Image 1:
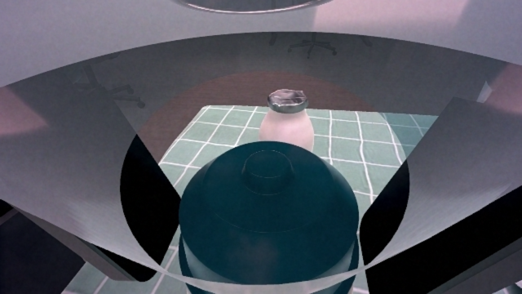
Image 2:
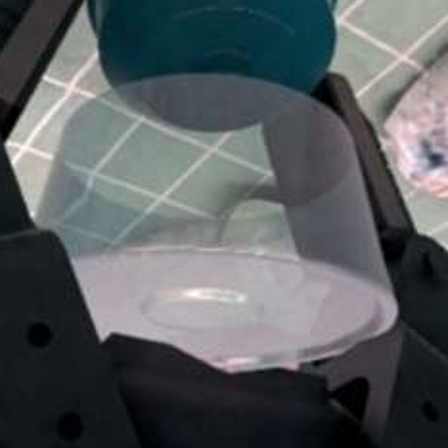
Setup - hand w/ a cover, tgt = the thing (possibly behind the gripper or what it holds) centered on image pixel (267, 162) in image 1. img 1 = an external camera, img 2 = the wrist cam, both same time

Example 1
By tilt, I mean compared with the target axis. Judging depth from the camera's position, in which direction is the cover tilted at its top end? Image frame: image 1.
Toward the camera's position
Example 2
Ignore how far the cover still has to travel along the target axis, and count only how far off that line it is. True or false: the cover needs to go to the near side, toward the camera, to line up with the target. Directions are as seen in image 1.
False
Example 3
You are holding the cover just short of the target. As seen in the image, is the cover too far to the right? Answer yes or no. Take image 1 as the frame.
No
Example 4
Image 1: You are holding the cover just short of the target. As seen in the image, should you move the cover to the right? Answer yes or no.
Yes
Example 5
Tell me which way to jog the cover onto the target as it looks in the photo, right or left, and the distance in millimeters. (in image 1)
Right, 0.8 millimeters
